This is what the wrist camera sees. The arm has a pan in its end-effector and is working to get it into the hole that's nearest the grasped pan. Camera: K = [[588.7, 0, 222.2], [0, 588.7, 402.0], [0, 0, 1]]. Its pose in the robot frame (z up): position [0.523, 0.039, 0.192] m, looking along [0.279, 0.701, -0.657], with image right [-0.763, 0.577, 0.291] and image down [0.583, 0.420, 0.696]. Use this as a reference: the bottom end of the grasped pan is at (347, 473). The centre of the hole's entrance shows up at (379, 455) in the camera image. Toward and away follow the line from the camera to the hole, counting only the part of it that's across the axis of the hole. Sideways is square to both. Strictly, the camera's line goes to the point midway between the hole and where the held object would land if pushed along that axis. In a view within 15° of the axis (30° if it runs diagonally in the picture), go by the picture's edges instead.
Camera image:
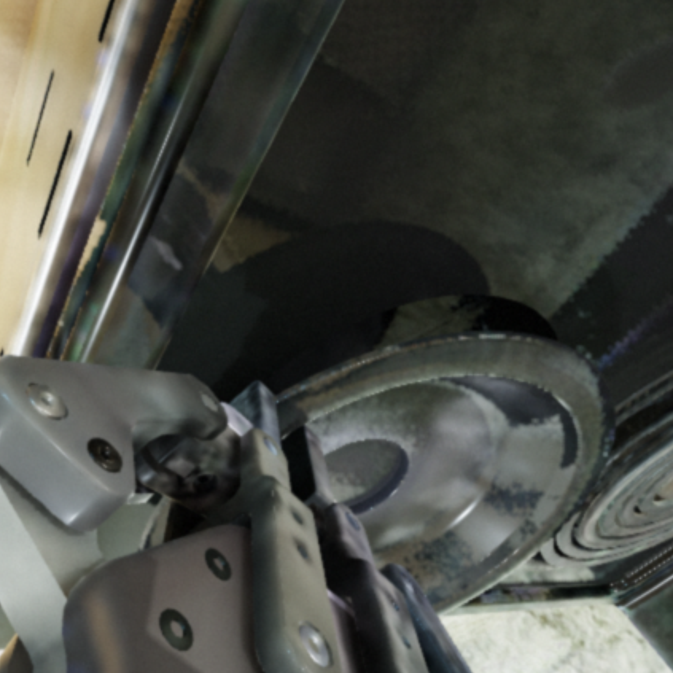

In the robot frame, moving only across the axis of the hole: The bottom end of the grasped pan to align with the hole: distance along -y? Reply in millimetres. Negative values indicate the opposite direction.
-14.8

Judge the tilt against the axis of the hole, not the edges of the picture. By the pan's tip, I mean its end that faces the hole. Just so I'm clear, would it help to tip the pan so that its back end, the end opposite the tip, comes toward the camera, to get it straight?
No

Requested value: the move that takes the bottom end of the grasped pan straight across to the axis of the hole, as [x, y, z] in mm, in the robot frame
[-13.5, 14.8, 0.0]

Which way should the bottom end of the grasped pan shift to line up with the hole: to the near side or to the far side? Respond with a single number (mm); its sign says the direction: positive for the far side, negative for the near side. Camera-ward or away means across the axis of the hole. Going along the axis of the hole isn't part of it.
12.2

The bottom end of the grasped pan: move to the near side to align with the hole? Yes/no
no

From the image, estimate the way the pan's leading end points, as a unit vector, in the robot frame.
[0.00, 0.10, -1.00]

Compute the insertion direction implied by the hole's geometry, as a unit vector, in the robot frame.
[0.00, 0.00, -1.00]

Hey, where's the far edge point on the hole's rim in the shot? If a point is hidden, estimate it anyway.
(416, 524)

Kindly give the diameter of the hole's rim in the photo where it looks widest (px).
402

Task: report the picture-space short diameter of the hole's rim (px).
207

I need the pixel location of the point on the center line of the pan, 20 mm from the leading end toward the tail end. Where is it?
(367, 510)

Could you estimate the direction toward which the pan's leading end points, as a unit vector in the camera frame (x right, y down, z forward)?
[-0.23, -0.65, 0.72]

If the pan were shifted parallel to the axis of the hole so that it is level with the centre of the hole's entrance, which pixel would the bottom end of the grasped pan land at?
(340, 460)

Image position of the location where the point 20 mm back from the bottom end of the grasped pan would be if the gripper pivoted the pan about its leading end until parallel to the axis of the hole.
(369, 512)
